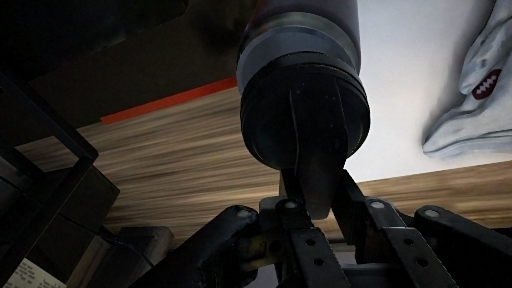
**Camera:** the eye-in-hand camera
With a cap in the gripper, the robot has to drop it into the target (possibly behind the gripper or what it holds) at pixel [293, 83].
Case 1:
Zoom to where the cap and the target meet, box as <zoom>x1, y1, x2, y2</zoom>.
<zoom>140, 10, 390, 260</zoom>
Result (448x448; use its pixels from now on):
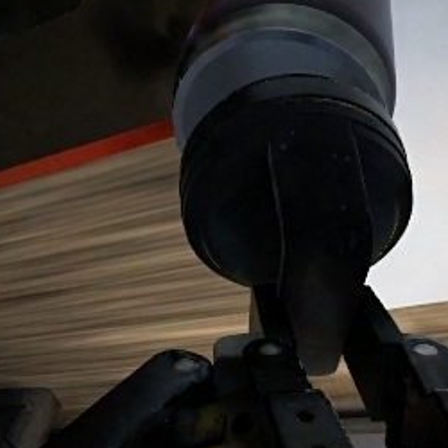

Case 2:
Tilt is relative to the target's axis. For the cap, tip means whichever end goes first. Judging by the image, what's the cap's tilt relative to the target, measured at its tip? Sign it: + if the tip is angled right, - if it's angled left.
-11°

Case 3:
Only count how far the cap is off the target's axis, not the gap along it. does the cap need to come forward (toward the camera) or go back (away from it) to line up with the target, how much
forward, 5.8 mm

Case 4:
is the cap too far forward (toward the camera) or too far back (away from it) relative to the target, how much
too far back, 5.8 mm

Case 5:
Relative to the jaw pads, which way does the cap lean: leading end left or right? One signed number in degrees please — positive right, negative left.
0

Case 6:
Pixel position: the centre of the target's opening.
(275, 130)

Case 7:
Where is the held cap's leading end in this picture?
(286, 158)

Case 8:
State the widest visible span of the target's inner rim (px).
193

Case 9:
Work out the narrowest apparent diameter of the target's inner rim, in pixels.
163

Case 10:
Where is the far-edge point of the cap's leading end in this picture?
(273, 225)

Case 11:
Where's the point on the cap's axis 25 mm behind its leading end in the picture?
(294, 206)

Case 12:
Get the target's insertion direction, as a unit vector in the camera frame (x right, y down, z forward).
[0.19, -0.69, 0.70]

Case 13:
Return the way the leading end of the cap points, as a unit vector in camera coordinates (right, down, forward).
[-0.01, -0.73, 0.68]

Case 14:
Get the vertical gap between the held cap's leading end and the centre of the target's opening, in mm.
7.6

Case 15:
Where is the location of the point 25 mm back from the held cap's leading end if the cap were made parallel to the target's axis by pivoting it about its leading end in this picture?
(279, 203)

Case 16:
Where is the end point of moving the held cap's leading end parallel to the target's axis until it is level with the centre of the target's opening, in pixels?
(288, 146)

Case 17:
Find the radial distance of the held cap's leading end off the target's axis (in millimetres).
8.3
